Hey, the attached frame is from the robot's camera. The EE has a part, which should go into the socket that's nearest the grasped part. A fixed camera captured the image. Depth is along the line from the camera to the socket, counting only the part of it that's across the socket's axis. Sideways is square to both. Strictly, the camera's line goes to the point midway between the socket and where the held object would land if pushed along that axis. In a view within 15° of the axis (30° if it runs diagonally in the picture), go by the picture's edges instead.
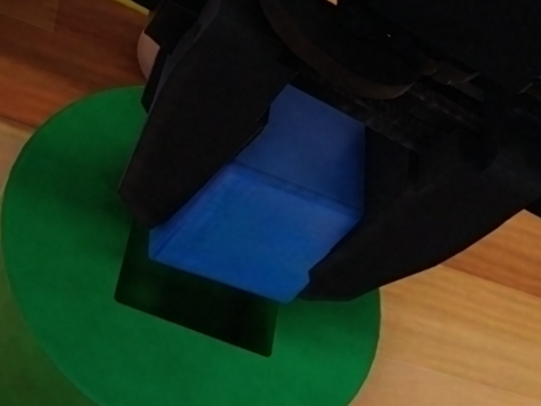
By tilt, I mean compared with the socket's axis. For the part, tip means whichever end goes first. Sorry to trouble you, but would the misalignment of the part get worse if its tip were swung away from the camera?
No

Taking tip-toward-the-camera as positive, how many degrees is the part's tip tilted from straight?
6 degrees

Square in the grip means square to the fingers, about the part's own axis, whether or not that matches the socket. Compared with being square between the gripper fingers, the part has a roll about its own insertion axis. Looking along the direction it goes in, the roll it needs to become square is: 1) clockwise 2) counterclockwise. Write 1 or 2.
1

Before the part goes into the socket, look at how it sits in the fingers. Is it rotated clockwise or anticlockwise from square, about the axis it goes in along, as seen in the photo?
It's rotated anticlockwise from square.

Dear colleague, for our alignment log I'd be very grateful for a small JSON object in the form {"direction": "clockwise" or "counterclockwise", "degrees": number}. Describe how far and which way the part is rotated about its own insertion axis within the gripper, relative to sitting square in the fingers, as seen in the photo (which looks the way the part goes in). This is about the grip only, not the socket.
{"direction": "counterclockwise", "degrees": 6}

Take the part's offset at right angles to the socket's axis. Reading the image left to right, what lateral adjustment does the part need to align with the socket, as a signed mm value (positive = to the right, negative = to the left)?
+3 mm

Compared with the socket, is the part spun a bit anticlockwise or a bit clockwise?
anticlockwise

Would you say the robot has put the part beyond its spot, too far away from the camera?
Yes

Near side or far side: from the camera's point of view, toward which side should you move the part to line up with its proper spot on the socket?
Near side

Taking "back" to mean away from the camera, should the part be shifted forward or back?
forward
